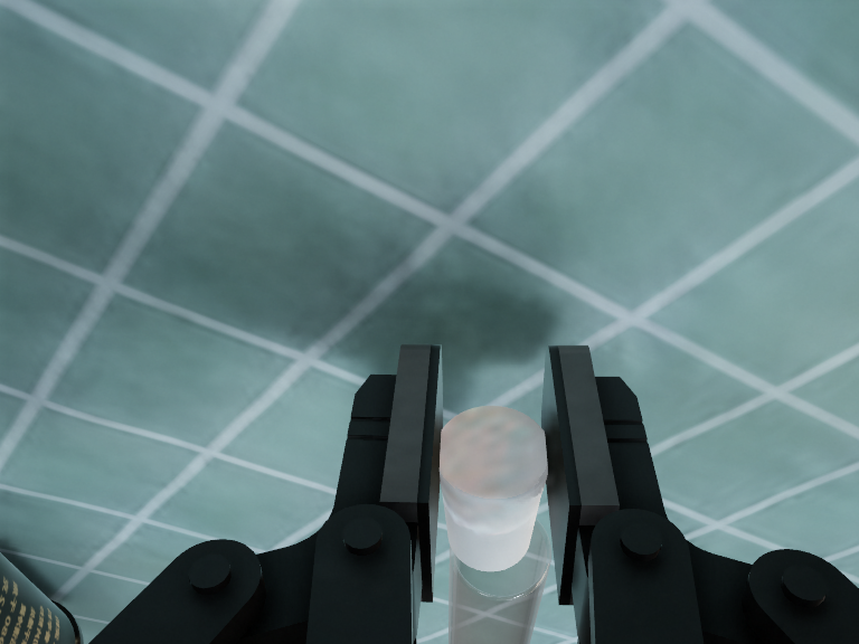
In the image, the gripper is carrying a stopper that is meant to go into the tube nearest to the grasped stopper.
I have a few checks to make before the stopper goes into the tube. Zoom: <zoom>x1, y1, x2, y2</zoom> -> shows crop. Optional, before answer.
<zoom>350, 374, 620, 644</zoom>
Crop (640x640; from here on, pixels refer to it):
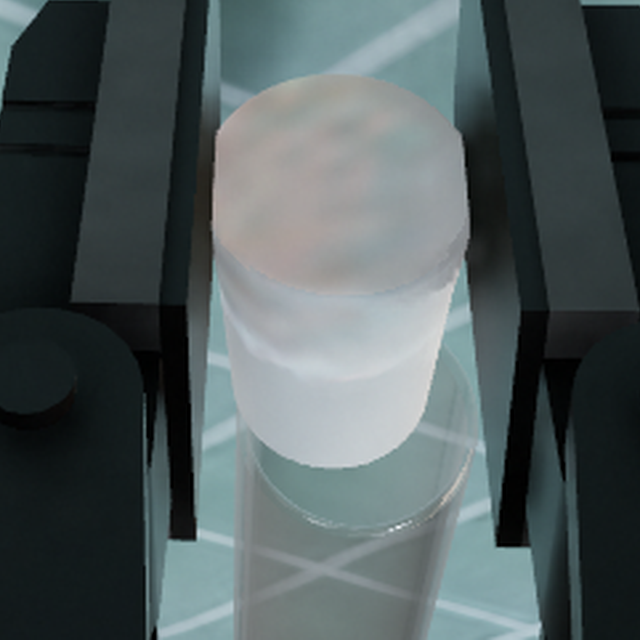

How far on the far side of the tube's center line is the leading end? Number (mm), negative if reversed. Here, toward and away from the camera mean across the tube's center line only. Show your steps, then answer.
Leading end at [329, 382], tube at [357, 415]
Gap along the axis ≈ 2.2 mm
Pushed straight in, it lands at [328, 393]
Its miss has a component of 17.7 px away from the camera
Scale that way ≈ 11.6 px/mm
Offset = 17.7 / 11.6 = 1.5 mm
Answer: +1.5

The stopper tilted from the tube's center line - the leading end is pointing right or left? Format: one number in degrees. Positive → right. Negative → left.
+2

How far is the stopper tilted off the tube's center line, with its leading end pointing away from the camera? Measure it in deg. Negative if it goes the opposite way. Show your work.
If it were straight, the stopper would be seen about 23° from end-on
It's seen about 31° from end-on
Its rear end leans 31 - 23 = 8° away from the camera, so its leading end points toward the camera
Answer: -8
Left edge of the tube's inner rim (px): [246, 399]
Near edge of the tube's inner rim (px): [345, 524]
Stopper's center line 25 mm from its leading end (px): [338, 201]
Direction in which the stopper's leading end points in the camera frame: [0.02, 0.70, 0.71]
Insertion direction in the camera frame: [0.02, 0.60, 0.80]
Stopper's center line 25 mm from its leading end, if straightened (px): [344, 241]
